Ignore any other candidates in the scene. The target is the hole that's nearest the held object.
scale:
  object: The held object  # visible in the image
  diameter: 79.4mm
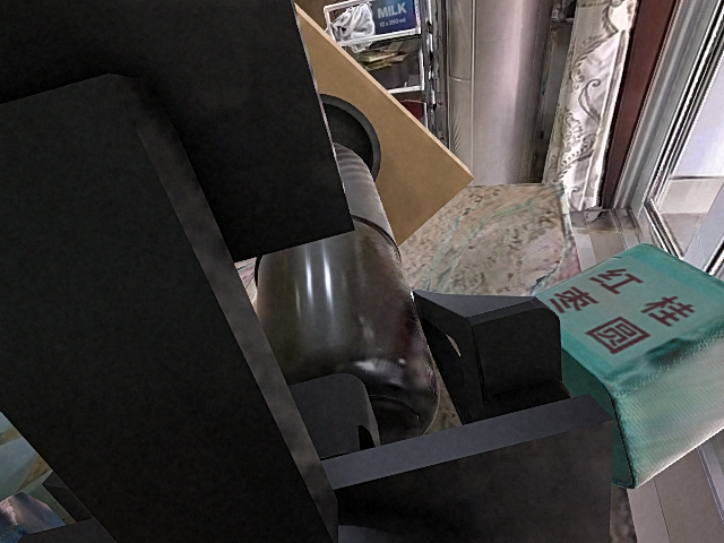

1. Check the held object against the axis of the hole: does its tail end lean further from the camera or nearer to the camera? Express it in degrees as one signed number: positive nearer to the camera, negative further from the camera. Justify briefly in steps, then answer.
If it were straight, the held object would be seen about 30° from end-on
It's seen about 27° from end-on
Its tail end leans 30 - 27 = 3° nearer to the camera, so its leading end points further from the camera
So: +3

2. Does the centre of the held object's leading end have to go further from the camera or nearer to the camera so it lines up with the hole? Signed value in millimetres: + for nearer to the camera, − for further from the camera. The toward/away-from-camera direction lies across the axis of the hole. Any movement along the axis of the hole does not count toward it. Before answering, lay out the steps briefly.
Leading end at (320, 195), hole at (318, 160)
Gap along the axis ≈ 29.8 mm
Pushed straight in, it lands at (320, 175)
Its miss has a component of 15.3 px further from the camera
Scale that way ≈ 1.21 px/mm
Offset = 15.3 / 1.21 = 12.6 mm
So: +12.6

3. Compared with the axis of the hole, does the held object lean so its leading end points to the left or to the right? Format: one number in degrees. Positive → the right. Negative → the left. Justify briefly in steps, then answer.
Leading end at (320, 195)
50 mm back along its center line: (324, 232)
If it were straight, that would be at (319, 237)
The difference has a component of 4.9 px to the right
At about 1.63 px/mm, that's 4.9 / 1.63 = 3.0 mm
Its tail end leans asin(3.0 / 50) = 3° that way, so its leading end points to the left
So: -3

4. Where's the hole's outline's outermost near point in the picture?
(319, 102)

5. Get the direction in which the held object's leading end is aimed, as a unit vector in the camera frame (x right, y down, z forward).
[-0.15, -0.62, 0.77]
